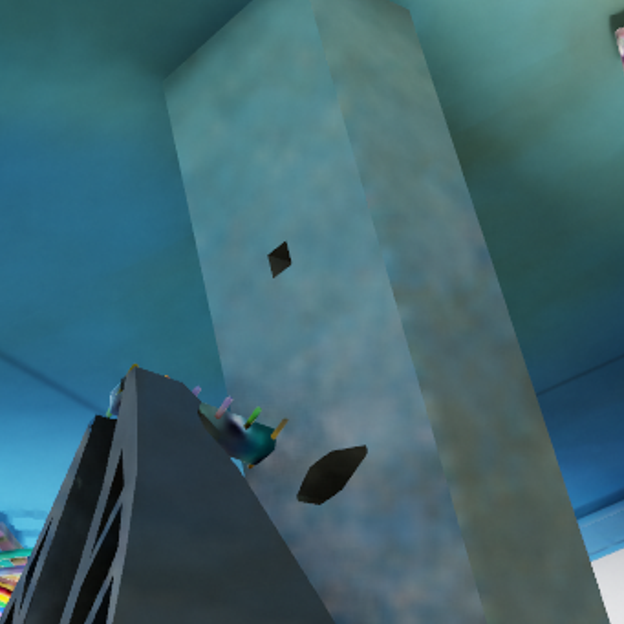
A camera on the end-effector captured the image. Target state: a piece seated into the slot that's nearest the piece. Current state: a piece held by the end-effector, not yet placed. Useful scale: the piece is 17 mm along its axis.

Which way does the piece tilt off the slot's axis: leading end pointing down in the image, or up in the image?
down
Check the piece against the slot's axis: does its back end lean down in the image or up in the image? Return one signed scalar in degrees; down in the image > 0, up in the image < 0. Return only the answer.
-8
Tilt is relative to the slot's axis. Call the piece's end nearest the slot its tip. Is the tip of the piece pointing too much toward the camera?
Yes
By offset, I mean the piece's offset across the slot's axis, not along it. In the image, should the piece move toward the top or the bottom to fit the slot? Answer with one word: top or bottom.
bottom
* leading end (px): (276, 447)
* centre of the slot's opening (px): (331, 474)
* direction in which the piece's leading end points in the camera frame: [0.80, 0.39, 0.46]
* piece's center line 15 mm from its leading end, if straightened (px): (150, 422)
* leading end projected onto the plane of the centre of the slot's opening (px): (330, 457)
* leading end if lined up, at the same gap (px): (276, 463)
